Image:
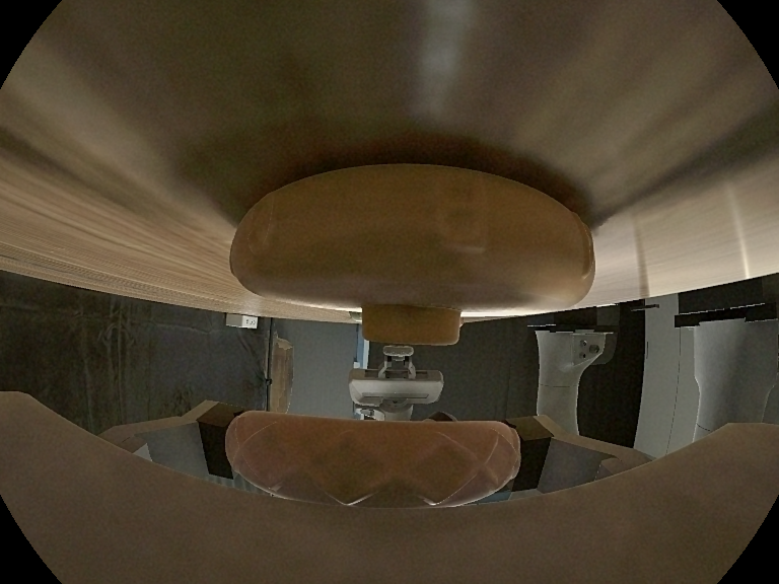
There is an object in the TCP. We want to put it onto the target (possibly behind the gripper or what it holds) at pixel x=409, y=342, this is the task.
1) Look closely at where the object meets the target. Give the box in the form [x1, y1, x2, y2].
[190, 204, 570, 584]
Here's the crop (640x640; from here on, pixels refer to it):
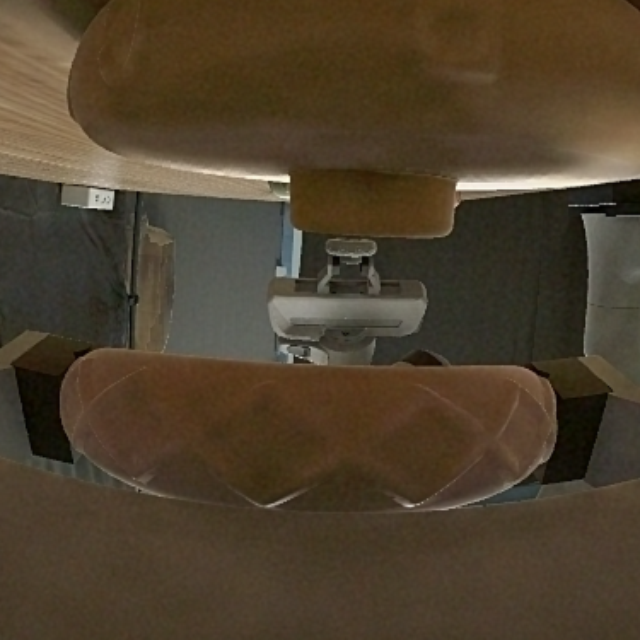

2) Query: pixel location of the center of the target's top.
[370, 233]

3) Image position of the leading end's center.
[310, 369]

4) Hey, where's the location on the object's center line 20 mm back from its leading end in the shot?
[306, 487]

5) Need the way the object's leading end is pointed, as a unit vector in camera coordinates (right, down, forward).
[0.03, -0.90, 0.44]

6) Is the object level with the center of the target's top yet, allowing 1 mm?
no

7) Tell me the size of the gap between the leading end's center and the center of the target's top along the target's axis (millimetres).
22.9 mm

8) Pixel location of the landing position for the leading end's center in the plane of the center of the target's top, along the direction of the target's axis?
[317, 230]

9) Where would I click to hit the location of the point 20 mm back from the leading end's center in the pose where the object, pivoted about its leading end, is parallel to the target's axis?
[306, 474]

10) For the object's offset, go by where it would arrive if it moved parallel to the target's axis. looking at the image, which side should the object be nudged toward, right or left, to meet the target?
right

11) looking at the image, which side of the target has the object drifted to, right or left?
left

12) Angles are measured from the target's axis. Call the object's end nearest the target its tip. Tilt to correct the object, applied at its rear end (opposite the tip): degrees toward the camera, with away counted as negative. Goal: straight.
-19°

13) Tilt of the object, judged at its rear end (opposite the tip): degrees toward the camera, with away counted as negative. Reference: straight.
19°

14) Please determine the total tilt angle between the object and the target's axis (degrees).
19°
